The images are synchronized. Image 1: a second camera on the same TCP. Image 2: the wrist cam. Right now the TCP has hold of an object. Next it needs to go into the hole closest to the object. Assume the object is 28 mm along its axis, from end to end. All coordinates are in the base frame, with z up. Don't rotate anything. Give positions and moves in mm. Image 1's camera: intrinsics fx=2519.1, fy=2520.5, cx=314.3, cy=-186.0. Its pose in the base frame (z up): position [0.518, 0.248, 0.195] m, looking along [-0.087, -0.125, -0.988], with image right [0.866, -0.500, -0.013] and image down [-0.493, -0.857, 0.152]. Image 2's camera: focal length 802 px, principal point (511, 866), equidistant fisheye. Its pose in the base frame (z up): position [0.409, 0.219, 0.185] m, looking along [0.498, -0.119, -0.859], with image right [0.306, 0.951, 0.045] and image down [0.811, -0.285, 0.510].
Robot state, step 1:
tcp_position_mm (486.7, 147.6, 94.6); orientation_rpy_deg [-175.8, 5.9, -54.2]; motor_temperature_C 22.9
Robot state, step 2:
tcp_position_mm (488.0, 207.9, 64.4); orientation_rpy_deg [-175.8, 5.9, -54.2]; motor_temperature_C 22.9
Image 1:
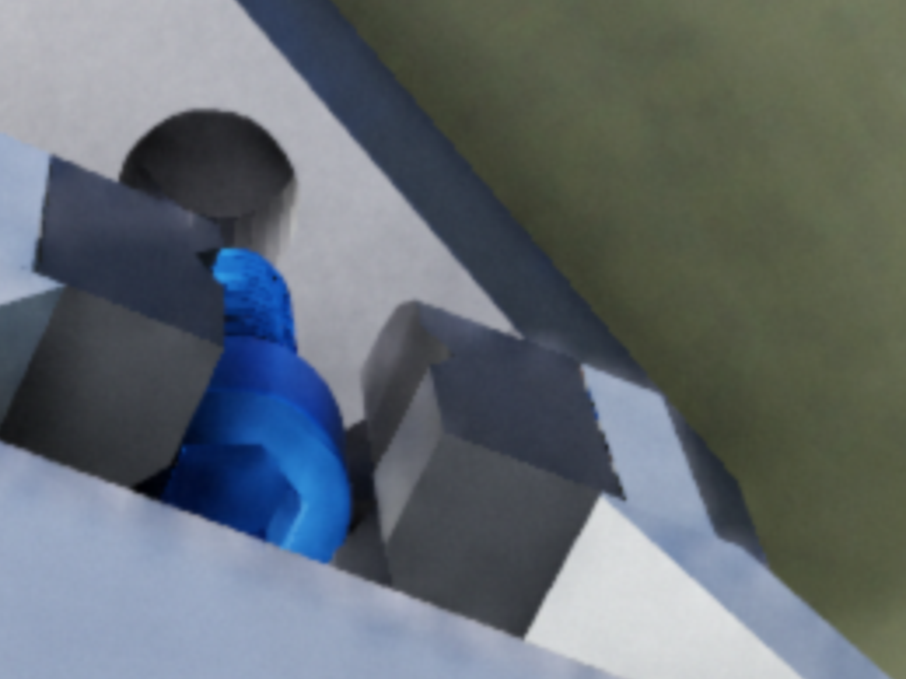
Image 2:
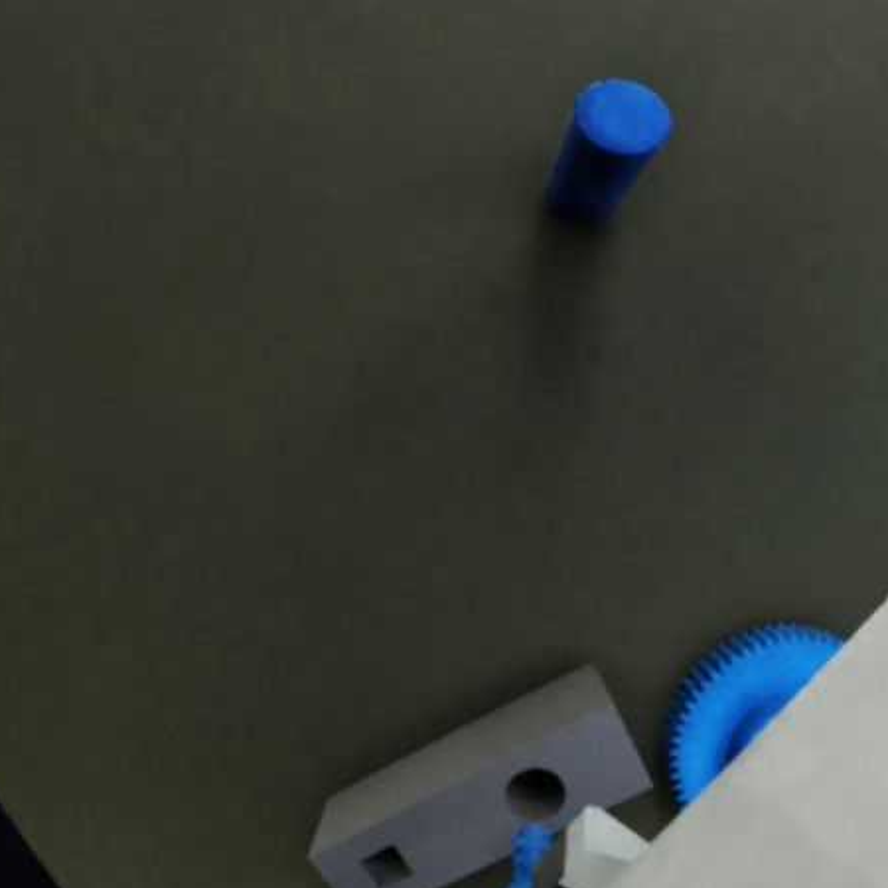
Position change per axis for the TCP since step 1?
(1.3, 60.3, -30.2)
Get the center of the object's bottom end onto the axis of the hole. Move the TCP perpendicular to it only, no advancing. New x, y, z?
(486.7, 209.9, 64.4)
